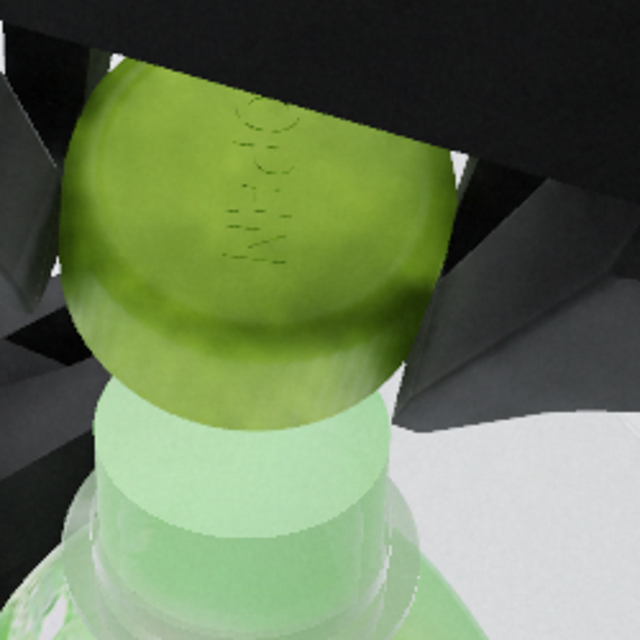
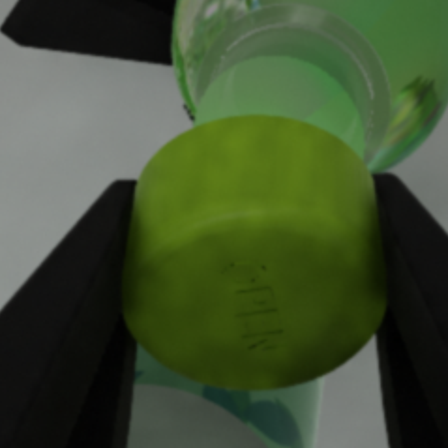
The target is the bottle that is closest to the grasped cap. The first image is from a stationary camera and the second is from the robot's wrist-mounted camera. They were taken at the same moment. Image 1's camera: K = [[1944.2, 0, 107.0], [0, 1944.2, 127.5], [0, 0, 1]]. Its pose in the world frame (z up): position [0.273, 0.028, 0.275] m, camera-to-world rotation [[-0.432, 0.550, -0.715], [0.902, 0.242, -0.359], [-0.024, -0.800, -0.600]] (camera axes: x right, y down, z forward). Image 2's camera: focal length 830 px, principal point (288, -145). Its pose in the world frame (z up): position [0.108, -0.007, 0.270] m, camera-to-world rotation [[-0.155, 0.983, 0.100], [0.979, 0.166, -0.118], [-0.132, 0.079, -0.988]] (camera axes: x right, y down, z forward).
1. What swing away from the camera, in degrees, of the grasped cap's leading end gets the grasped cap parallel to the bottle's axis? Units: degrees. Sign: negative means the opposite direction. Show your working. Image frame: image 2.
Leading end at (255, 209)
10 mm back along its center line: (254, 280)
If it were straight, that would be at (240, 254)
The difference has a component of 23.4 px farther from the camera
At about 8.31 px/mm, that's 23.4 / 8.31 = 2.8 mm
Its tail end leans asin(2.8 / 10) = 16° that way, so its leading end points closer to the camera
=> 16
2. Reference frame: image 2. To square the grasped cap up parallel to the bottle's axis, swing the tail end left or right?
Left
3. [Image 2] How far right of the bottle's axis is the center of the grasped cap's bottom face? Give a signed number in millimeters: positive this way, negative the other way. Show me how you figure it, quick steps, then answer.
Leading end at (255, 209), bottle at (277, 140)
Gap along the axis ≈ 19.5 mm
Pushed straight on, it lands at (278, 143)
Its miss has a component of 1.8 px right
Scale that way ≈ 6.83 px/mm
Offset = 1.8 / 6.83 = 0.3 mm
=> 0.3
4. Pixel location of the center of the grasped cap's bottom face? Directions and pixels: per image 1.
(246, 255)
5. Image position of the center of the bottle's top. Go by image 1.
(241, 423)
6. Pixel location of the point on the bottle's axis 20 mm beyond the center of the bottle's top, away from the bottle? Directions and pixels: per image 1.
(246, 247)
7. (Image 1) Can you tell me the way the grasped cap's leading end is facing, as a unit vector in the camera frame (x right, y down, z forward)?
[-0.02, 0.52, 0.86]
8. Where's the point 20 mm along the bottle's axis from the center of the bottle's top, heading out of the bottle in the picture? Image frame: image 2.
(253, 208)
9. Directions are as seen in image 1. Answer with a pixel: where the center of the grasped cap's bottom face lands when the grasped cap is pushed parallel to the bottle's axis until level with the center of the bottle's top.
(242, 427)
